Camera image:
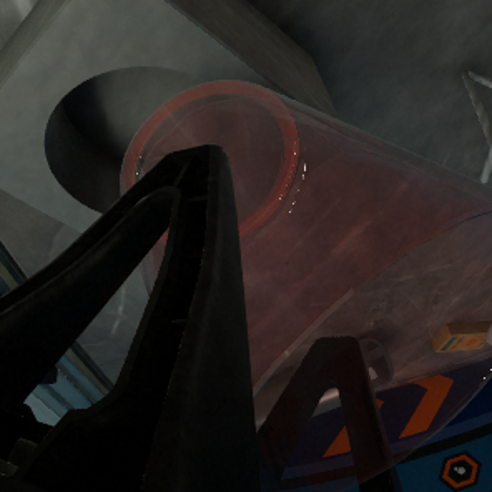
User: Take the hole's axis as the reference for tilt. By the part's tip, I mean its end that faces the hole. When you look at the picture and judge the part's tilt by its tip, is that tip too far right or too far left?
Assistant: The tip is too far left.
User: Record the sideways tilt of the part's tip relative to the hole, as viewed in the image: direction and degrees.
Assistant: Left, 18°
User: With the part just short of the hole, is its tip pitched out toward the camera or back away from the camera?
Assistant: Back away from the camera
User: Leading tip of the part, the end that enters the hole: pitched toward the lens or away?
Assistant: Away
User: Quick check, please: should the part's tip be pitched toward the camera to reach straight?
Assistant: Yes
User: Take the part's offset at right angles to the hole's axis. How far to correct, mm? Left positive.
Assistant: 21.2 mm
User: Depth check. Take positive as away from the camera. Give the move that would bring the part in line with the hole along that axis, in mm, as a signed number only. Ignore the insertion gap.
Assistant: +3.0
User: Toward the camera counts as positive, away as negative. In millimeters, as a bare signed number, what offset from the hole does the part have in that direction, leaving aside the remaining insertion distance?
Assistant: 3.0
